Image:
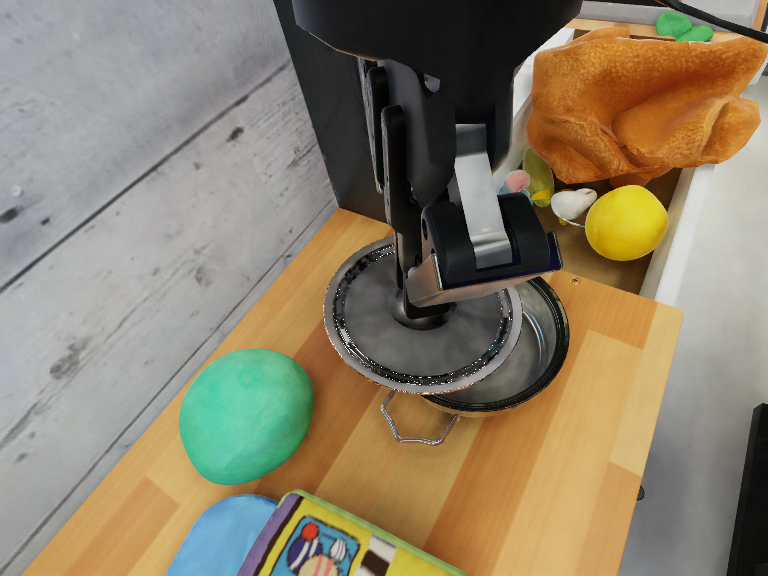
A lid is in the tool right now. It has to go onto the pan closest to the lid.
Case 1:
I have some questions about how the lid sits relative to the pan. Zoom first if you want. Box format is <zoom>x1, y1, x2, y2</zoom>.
<zoom>250, 126, 700, 576</zoom>
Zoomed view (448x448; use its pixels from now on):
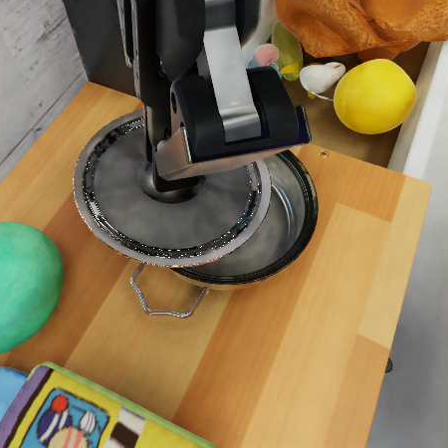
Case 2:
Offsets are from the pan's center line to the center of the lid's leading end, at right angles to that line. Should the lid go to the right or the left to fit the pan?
It should go to the right.
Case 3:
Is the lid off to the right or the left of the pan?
It's off to the left.
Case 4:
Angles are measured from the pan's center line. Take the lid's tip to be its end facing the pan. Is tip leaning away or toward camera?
toward
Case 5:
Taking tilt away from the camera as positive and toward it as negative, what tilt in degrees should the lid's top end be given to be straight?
-3°
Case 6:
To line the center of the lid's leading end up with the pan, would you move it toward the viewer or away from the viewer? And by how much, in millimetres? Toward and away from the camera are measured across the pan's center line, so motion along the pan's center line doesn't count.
away, 1.4 mm
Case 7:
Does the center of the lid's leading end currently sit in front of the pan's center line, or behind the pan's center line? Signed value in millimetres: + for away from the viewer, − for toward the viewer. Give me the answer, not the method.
-1.4
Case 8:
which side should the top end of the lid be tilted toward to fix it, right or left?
left
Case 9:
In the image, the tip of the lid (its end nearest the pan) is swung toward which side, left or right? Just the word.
left
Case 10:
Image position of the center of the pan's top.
(220, 195)
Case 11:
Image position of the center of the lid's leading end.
(170, 179)
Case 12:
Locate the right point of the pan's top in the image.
(317, 192)
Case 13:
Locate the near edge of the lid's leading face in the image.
(171, 257)
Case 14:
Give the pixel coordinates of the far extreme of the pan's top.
(214, 125)
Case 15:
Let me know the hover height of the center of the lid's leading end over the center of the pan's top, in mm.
19.5 mm
